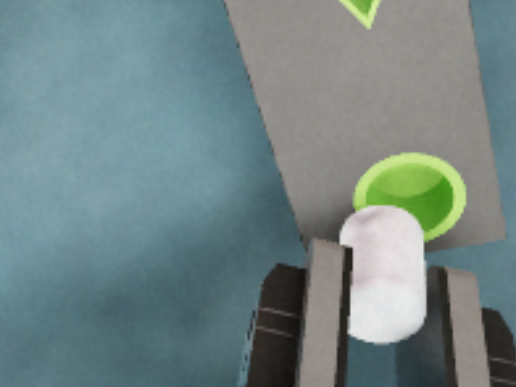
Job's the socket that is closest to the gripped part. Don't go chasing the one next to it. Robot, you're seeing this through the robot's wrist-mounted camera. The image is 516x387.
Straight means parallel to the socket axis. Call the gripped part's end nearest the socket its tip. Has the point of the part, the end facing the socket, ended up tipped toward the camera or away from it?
Toward the camera
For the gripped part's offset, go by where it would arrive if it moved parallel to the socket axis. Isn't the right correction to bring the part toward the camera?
Yes
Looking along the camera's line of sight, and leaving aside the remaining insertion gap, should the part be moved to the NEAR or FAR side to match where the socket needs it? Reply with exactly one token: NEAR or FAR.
NEAR
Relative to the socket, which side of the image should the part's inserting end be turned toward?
Left
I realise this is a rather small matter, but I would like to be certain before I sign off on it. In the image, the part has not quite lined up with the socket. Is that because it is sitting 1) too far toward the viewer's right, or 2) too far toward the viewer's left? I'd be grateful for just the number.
2
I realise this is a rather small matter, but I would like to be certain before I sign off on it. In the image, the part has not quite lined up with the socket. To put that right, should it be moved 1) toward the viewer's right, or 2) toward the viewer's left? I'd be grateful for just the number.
1
